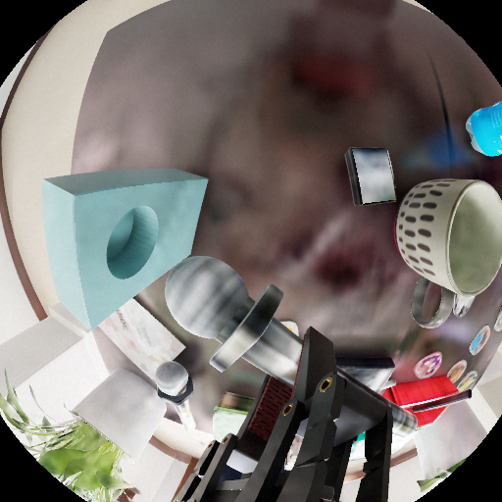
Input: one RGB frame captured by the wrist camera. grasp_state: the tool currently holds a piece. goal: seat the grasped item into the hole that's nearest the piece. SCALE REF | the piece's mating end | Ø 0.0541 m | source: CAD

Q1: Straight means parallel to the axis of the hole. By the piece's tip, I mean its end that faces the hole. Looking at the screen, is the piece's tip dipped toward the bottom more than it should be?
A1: No

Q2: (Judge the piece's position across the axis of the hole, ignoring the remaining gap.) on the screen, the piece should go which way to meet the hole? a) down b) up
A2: b

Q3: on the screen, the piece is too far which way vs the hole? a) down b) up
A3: a

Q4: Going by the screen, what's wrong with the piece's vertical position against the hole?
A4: It's low

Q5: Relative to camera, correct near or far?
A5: Near

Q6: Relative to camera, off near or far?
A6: Far
